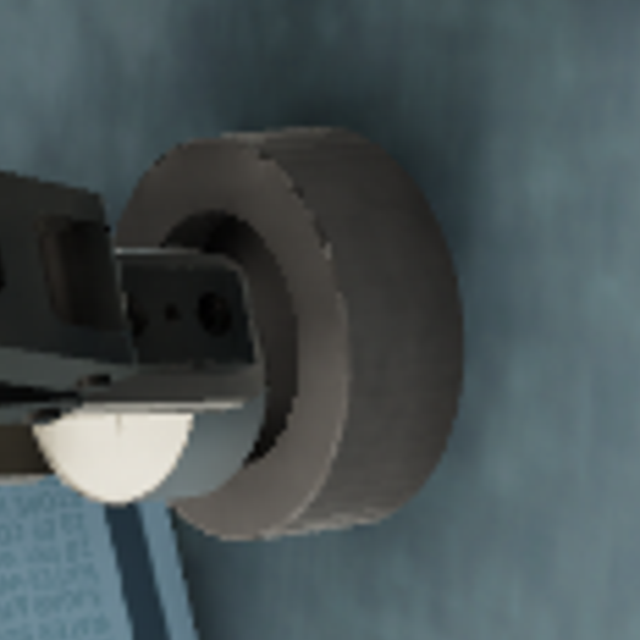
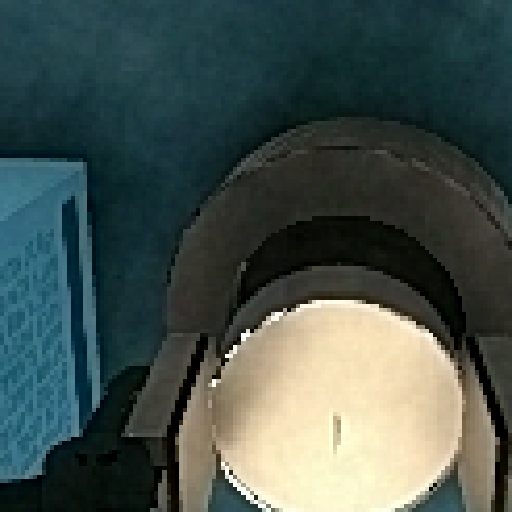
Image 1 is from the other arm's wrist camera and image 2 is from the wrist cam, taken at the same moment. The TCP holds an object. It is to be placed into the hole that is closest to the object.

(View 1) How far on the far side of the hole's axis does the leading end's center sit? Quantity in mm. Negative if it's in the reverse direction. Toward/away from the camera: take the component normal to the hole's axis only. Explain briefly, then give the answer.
View 1: leading end at [179, 372], hole at [218, 340]
View 2: leading end at [337, 376], hole at [344, 330]
Let g be the gap along the axis, d the offset away from view 1's camera, and s the offset downward in view 1
s ≈ 4.2 mm
In view 1 it looks 6.3 mm out along the axis: 0.81 g + 0.59 d = 6.3
In view 2 it looks 1.3 mm across the axis (right is positive): -0.99 d + 0.11 s = 1.3
Solving: g = 8.4 mm, d = -0.8 mm
So: -0.8
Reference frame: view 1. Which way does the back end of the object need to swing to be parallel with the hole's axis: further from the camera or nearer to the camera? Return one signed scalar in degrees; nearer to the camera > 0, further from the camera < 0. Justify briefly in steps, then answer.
If it were straight, the object would be seen about 54° from end-on
It's seen about 46° from end-on
Its back end leans 54 - 46 = 8° nearer to the camera, so its leading end points further from the camera
So: -8
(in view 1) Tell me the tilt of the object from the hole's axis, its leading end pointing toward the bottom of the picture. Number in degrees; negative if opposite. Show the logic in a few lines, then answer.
Leading end at [179, 372]
10 mm back along its center line: [131, 376]
If it were straight, that would be at [125, 378]
The difference has a component of 2.1 px toward the top of the picture
At about 6.65 px/mm, that's 2.1 / 6.65 = 0.3 mm
Its back end leans asin(0.3 / 10) = 2° that way, so its leading end points toward the bottom of the picture
So: 2
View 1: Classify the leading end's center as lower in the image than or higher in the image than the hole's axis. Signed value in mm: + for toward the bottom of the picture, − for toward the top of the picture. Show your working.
Leading end at [179, 372], hole at [218, 340]
Gap along the axis ≈ 8.4 mm
Pushed straight in, it lands at [224, 366]
Its miss has a component of 27.3 px toward the bottom of the picture
Scale that way ≈ 6.54 px/mm
Offset = 27.3 / 6.54 = 4.2 mm
So: 4.2
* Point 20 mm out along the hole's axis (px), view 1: [110, 352]
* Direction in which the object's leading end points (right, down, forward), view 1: [0.81, -0.07, 0.58]
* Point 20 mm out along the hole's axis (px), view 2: [326, 384]
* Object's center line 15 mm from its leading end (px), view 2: [337, 421]
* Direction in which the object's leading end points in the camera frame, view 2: [0.00, -0.30, 0.95]
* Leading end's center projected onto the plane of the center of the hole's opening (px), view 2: [344, 354]
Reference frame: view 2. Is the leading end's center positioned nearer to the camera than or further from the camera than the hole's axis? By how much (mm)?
Further, 4.1 mm
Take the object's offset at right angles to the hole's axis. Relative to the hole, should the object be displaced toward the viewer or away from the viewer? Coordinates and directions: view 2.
Toward the viewer
